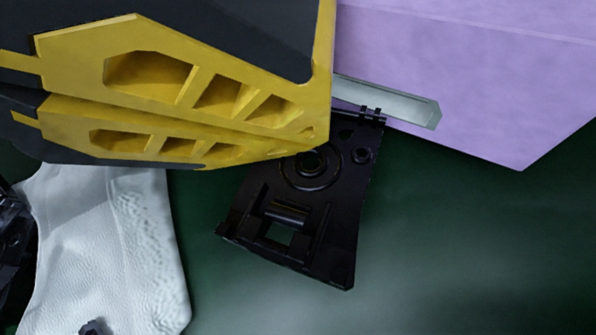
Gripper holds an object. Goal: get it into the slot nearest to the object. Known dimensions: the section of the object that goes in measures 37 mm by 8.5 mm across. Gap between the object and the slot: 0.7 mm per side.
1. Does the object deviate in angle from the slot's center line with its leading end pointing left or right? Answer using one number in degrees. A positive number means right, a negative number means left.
-10
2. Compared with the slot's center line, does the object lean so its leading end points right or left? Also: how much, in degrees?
10 degrees left
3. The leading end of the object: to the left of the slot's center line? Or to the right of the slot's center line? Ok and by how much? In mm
8.4 mm left
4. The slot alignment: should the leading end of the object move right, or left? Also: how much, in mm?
8.4 mm right
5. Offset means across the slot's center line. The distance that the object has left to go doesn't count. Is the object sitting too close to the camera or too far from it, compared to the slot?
Too far
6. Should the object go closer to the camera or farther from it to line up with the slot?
Closer
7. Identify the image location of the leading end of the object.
[332, 107]
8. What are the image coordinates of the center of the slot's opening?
[369, 96]
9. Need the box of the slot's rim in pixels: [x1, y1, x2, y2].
[318, 71, 431, 126]
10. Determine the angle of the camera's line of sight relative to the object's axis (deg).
49
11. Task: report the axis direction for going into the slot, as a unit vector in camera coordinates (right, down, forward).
[0.53, -0.75, 0.39]
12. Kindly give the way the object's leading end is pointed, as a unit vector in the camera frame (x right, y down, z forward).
[0.37, -0.83, 0.42]
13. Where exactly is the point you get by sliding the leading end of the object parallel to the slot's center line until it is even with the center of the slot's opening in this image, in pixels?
[339, 97]
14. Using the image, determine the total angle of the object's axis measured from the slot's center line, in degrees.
10
